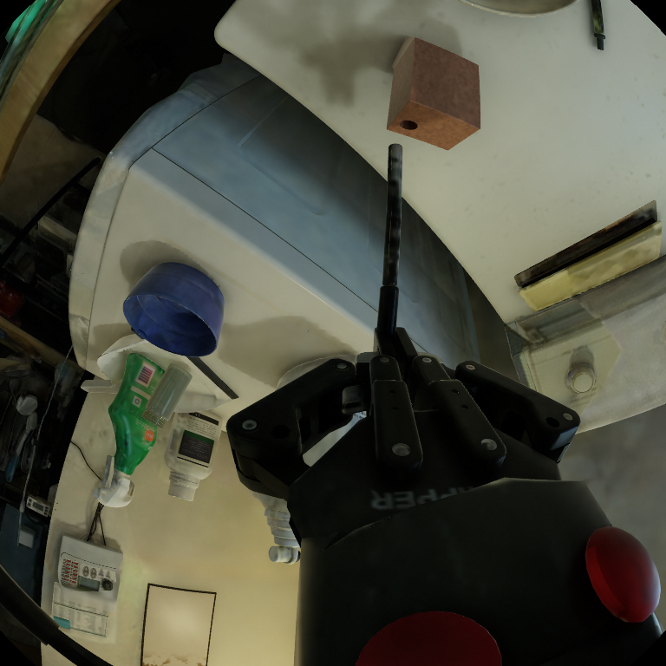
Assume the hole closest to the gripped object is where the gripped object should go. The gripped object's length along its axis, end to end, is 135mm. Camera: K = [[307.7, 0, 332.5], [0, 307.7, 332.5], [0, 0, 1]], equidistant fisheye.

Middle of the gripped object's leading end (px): (395, 145)
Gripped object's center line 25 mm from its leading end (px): (394, 183)
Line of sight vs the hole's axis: 57°
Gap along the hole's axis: 17.8 mm
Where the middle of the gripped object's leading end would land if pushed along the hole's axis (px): (398, 121)
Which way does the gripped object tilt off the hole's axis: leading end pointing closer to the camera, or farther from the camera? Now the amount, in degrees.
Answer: 0°
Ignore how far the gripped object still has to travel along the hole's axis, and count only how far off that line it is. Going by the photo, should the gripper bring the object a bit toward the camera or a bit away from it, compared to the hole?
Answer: A bit away from the camera, 2.4 mm.
